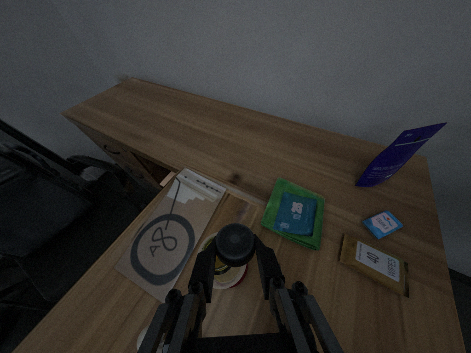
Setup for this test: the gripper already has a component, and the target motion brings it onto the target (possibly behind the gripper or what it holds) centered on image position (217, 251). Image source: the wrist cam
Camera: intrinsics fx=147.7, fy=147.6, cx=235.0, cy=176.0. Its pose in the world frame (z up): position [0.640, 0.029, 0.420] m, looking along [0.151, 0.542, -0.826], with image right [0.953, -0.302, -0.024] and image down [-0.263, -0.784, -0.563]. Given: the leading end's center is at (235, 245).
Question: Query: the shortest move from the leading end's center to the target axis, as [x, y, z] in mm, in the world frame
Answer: [-21.4, 4.6, 0.0]

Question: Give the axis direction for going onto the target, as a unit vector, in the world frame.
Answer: [0.00, 0.00, -1.00]

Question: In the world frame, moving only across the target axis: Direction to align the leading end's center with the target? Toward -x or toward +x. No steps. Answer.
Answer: -x

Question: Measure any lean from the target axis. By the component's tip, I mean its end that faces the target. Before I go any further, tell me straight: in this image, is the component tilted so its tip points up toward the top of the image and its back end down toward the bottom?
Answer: No
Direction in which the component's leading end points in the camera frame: [0.04, 0.80, 0.59]

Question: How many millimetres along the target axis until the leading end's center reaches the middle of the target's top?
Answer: Hard to tell when looking along the axis: about 9 to 29 mm. A look from the side would settle it.
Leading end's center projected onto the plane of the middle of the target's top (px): (236, 249)
